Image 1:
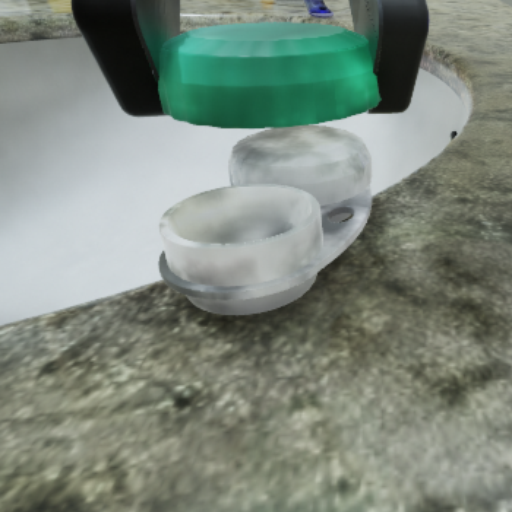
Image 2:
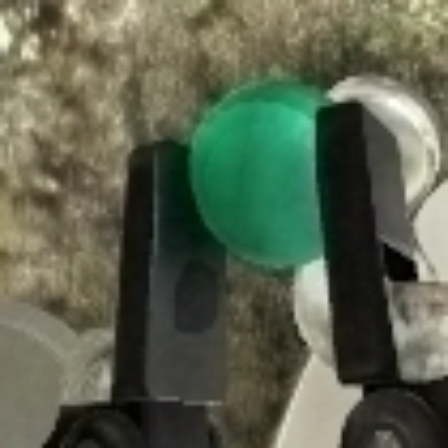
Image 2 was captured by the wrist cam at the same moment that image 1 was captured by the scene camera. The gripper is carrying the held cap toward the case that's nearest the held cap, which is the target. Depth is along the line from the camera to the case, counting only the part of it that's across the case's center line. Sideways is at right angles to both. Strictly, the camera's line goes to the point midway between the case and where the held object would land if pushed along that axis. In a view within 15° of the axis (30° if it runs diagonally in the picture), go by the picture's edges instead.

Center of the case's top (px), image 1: (242, 211)
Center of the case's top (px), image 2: (368, 157)
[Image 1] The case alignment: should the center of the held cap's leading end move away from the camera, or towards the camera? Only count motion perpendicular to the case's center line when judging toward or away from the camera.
Away
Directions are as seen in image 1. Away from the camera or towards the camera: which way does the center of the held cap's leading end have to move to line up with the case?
Away
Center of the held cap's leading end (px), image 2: (283, 165)
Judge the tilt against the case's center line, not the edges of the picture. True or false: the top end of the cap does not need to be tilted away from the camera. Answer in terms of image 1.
True
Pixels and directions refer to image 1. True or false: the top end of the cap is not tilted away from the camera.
False
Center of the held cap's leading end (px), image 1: (278, 101)
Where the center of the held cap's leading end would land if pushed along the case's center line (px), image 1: (292, 226)
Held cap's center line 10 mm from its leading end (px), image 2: (265, 187)
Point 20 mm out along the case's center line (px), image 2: (343, 196)
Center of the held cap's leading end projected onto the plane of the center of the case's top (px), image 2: (318, 127)
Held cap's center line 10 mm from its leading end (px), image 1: (269, 32)
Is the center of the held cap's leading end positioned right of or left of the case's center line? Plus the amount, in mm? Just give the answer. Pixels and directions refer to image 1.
8 mm right
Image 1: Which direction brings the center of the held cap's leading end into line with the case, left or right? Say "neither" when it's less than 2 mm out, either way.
Left
